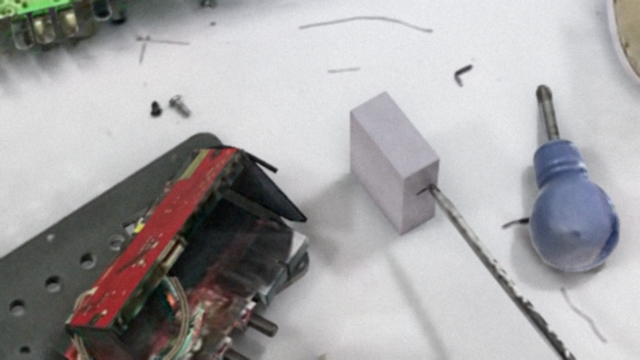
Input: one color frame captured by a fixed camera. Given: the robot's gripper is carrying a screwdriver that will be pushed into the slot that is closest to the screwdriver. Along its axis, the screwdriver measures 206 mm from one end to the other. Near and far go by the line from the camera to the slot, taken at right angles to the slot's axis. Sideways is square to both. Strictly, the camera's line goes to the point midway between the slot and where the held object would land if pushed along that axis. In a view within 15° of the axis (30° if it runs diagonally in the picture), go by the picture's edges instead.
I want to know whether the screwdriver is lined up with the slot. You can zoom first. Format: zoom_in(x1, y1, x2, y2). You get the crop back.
zoom_in(380, 120, 480, 220)
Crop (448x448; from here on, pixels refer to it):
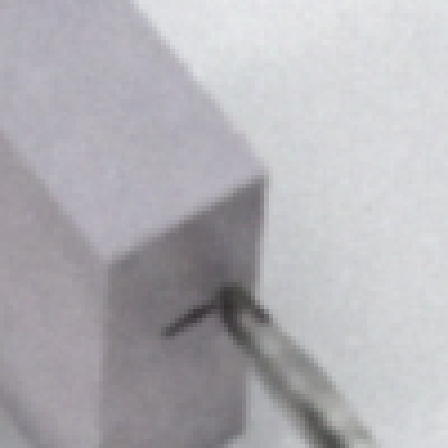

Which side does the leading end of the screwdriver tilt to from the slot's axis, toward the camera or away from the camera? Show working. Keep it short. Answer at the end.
If it were straight, the screwdriver would be seen about 67° from end-on
It's seen about 58° from end-on
Its tail end leans 67 - 58 = 9° toward the camera, so its leading end points away from the camera
Answer: away

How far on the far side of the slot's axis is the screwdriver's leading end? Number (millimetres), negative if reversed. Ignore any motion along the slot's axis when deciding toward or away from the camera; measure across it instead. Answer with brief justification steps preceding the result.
Leading end at (223, 291), slot at (190, 318)
Gap along the axis ≈ 0.4 mm
Pushed straight in, it lands at (220, 287)
Its miss has a component of 5.6 px toward the camera
Scale that way ≈ 4.21 px/mm
Offset = 5.6 / 4.21 = 1.3 mm
Answer: -1.3

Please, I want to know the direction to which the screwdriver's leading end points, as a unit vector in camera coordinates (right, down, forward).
[-0.49, -0.67, 0.56]

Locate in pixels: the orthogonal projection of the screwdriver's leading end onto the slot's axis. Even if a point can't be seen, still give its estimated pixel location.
(193, 321)

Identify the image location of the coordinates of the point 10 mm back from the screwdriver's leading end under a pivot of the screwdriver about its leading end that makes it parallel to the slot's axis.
(285, 369)

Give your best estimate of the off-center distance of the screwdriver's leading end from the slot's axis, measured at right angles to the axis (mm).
4.1 mm
